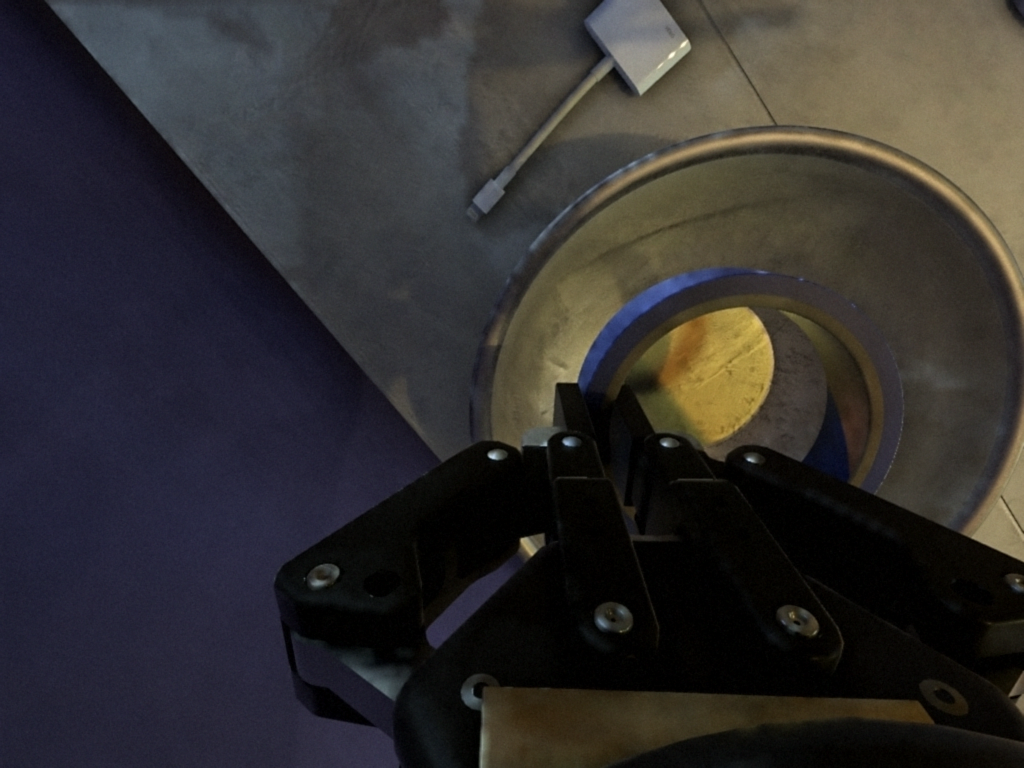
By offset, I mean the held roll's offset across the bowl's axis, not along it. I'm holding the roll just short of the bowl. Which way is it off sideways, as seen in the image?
Left.

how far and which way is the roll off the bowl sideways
14.4 mm left

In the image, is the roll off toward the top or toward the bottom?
Top

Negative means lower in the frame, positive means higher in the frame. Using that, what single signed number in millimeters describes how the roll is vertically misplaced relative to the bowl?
+9.3 mm
